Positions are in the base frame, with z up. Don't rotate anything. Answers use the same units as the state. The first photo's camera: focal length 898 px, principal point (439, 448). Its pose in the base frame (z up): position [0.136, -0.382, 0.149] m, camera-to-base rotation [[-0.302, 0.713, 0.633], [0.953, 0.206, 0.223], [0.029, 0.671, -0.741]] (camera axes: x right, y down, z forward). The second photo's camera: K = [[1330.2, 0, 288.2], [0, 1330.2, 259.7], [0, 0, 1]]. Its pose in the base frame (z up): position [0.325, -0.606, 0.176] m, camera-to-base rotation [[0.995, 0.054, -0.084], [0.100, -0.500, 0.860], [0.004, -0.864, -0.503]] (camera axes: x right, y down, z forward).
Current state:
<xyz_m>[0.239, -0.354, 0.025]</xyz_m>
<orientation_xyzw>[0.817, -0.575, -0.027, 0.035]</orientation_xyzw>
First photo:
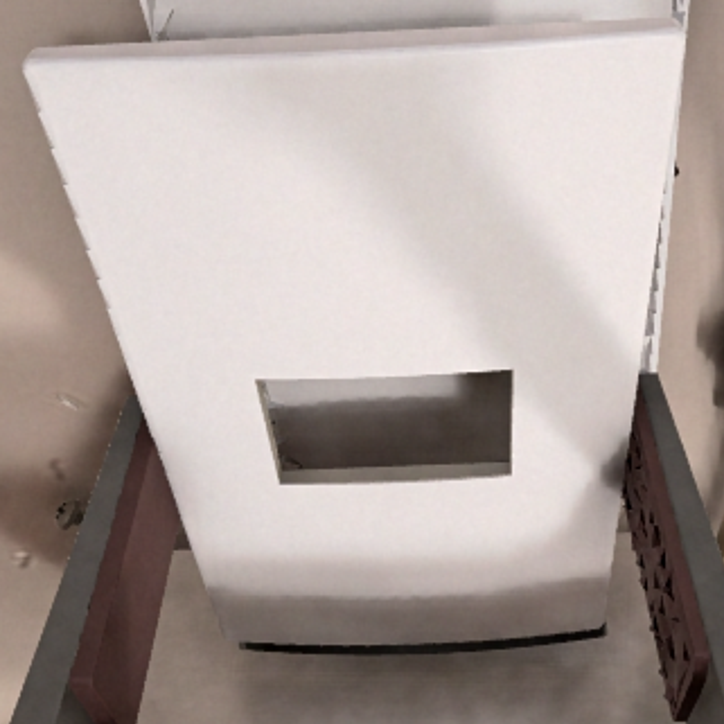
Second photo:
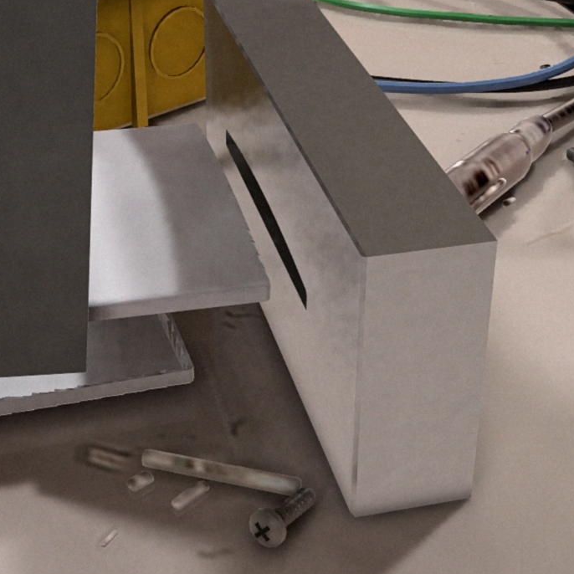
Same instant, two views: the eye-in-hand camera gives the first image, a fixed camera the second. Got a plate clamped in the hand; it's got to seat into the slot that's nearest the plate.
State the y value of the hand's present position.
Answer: -0.354 m

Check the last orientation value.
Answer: [0.817, -0.575, -0.027, 0.035]

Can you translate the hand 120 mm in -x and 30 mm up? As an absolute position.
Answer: [0.119, -0.354, 0.055]
